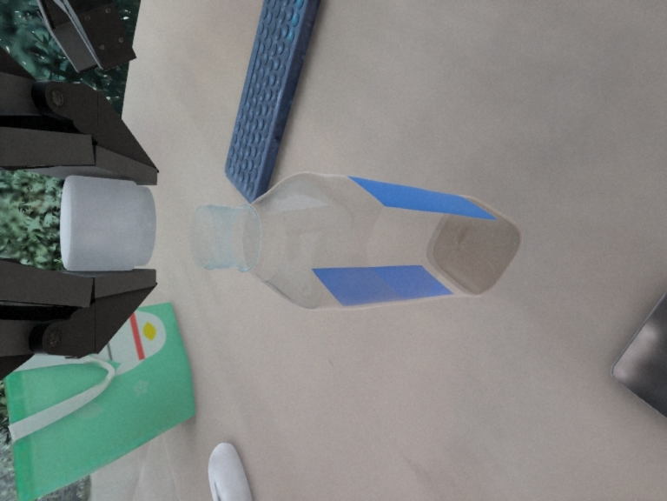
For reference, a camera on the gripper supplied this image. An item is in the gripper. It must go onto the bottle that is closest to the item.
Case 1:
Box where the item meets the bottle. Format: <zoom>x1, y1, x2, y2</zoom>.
<zoom>20, 60, 270, 310</zoom>
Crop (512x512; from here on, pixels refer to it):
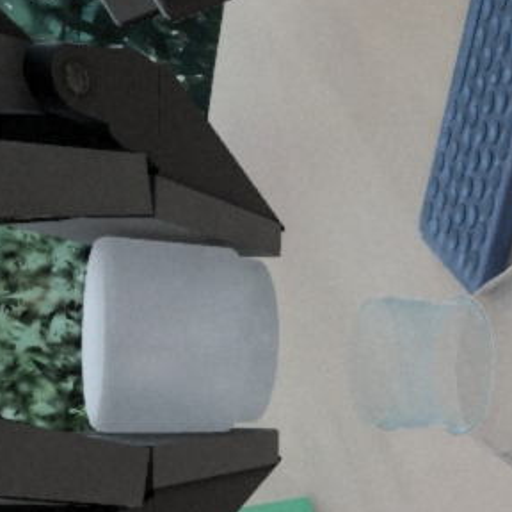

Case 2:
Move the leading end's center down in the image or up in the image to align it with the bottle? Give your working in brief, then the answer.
Leading end at (255, 341), bottle at (381, 363)
Gap along the axis ≈ 22.8 mm
Pushed straight on, it lands at (378, 346)
Its miss has a component of 16.7 px up in the image
Scale that way ≈ 5.1 px/mm
Offset = 16.7 / 5.1 = 3.3 mm
Final answer: Down

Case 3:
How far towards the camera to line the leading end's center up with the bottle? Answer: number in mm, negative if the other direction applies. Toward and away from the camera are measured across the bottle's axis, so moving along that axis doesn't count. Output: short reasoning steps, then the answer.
Leading end at (255, 341), bottle at (381, 363)
Gap along the axis ≈ 22.8 mm
Pushed straight on, it lands at (378, 346)
Its miss has a component of 4.0 px away from the camera
Scale that way ≈ 2.02 px/mm
Offset = 4.0 / 2.02 = 2.0 mm
Final answer: 2.0

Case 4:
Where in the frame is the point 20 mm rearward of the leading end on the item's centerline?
(125, 335)

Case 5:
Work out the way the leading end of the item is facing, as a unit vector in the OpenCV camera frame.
[0.77, 0.01, 0.64]

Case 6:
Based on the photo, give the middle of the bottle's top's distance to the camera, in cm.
16.9 cm

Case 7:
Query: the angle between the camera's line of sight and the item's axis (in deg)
76°
